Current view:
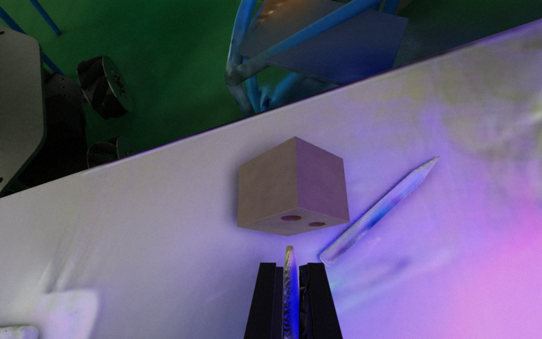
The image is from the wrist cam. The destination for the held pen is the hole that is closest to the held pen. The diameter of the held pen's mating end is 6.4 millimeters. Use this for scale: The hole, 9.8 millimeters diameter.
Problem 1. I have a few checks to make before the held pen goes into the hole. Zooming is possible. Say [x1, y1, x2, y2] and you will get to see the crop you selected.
[210, 170, 370, 330]
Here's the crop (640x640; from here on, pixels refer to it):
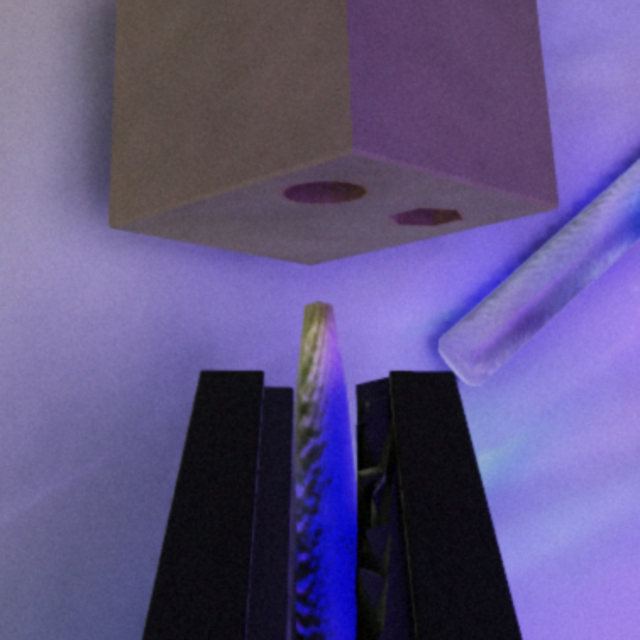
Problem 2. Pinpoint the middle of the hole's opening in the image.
[324, 192]
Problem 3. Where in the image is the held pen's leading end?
[318, 301]
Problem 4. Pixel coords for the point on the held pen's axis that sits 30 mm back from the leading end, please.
[327, 595]
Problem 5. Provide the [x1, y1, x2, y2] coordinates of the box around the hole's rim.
[283, 181, 366, 203]
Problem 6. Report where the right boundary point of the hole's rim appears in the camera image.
[366, 191]
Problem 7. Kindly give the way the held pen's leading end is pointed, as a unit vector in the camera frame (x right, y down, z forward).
[-0.01, -0.93, 0.38]
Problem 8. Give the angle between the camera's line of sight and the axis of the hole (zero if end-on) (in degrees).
75 degrees
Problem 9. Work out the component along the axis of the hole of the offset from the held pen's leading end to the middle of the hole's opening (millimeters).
12.8 mm
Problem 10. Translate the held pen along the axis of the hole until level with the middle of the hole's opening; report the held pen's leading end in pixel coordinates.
[315, 190]
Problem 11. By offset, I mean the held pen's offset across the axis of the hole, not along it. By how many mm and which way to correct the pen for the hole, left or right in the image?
1.1 mm right
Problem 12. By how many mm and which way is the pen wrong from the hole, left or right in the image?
1.1 mm left
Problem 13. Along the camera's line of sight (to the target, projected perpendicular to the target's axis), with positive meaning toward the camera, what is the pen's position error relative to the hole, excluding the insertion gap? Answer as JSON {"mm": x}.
{"mm": 1.3}
